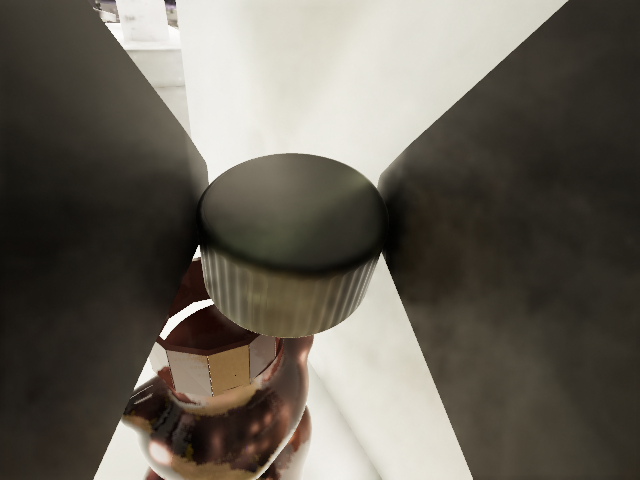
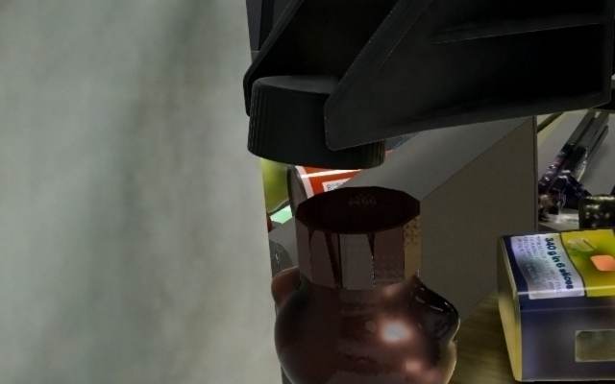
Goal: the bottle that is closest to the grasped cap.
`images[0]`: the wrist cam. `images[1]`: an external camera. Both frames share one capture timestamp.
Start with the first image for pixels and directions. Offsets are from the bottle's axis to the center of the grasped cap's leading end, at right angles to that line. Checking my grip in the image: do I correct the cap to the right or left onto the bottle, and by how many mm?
Left, 18 mm
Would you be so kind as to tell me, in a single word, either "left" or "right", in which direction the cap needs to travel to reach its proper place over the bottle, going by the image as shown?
left
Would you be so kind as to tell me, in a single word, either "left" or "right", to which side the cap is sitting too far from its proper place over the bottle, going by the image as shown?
right
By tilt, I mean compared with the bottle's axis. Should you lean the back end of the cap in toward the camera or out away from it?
away
